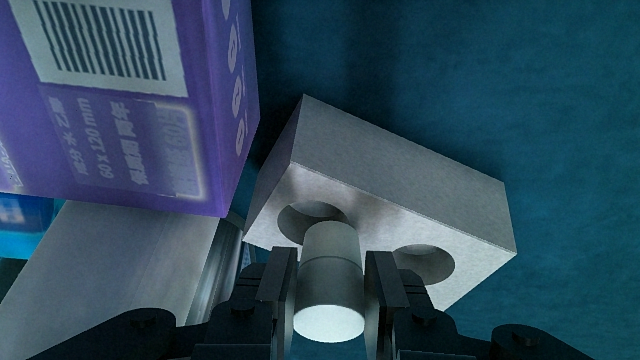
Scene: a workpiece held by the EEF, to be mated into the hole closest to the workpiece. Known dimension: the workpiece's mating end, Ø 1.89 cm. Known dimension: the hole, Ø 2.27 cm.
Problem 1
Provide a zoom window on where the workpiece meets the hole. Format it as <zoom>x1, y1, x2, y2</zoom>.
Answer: <zoom>230, 140, 450, 360</zoom>
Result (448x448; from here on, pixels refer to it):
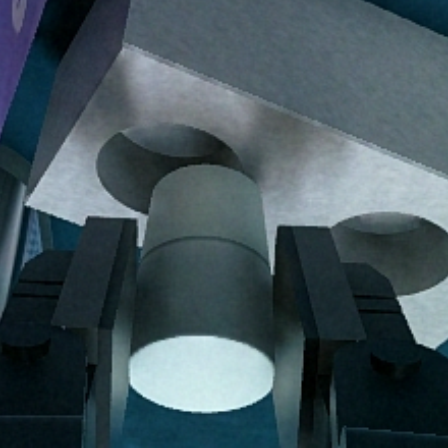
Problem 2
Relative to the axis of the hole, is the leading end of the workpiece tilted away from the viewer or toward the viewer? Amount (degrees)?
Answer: 1 degree toward
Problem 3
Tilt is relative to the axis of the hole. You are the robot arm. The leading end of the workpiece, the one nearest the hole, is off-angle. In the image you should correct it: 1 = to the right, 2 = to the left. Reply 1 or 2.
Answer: 1
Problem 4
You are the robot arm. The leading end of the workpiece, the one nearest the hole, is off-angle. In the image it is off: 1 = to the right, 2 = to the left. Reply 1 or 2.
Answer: 2
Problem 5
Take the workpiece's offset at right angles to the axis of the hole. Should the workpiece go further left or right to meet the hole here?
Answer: left
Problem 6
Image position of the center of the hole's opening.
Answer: (170, 173)
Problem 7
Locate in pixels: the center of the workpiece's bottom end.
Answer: (207, 198)
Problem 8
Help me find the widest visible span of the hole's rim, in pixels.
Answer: 149
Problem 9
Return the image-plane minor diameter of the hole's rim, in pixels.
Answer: 96
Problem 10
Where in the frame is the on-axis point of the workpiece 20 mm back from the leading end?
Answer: (203, 312)
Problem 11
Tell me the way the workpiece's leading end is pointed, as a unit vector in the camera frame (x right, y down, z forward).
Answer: [0.04, -0.72, 0.69]
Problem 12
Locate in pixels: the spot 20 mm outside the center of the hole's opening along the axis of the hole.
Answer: (154, 282)
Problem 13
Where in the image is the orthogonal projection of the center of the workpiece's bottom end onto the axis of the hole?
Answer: (168, 187)
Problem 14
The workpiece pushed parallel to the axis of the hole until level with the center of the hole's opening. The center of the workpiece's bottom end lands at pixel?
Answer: (208, 184)
